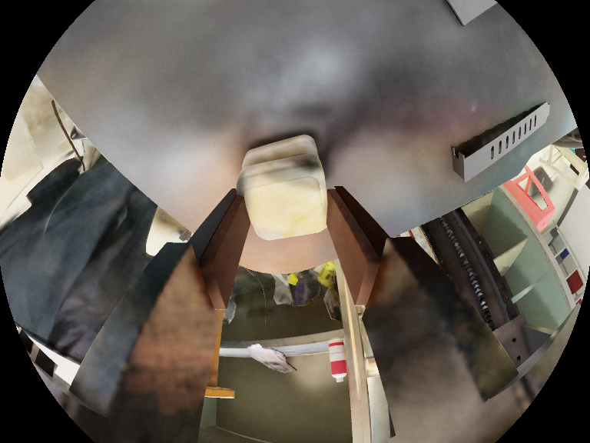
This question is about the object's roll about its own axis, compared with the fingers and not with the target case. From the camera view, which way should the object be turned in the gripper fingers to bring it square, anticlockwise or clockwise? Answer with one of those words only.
clockwise
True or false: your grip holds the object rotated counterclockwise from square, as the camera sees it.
True
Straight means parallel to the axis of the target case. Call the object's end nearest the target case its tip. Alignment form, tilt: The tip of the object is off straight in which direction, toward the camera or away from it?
The tip is off straight by 3° away from the camera.
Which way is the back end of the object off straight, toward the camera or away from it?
Toward the camera, by 3°.
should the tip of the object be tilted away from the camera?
no
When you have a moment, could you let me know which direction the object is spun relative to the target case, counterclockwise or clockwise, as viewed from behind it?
Clockwise
